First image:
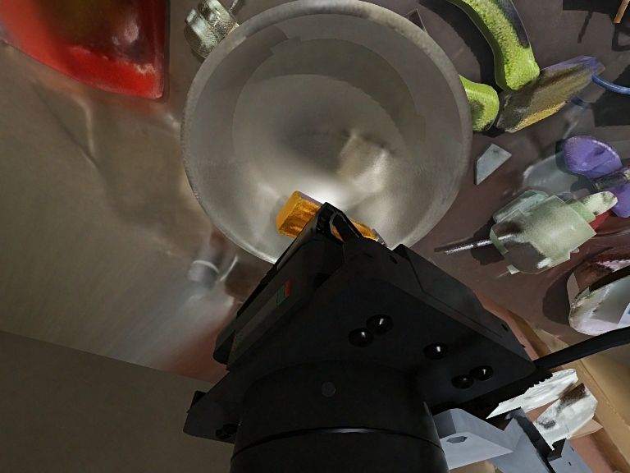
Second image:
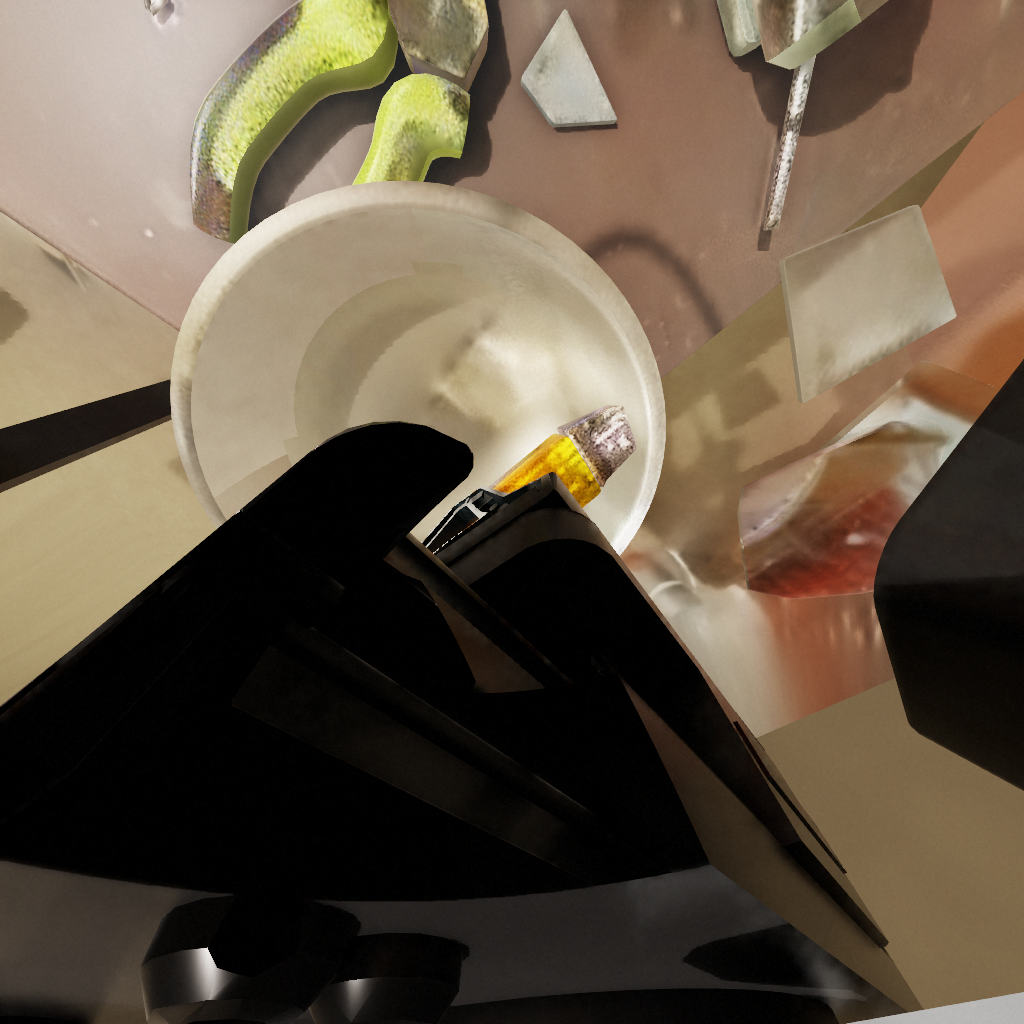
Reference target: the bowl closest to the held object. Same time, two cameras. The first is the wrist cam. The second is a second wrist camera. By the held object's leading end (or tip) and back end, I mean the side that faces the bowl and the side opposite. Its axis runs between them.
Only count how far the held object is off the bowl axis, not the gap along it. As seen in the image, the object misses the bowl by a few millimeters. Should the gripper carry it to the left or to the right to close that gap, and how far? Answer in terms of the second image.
To the left, 29.8 mm
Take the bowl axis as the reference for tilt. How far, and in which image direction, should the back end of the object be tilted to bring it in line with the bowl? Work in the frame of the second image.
6° to the left
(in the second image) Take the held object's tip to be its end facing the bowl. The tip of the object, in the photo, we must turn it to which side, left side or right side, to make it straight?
right
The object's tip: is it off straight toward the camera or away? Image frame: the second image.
Away, by 14°.
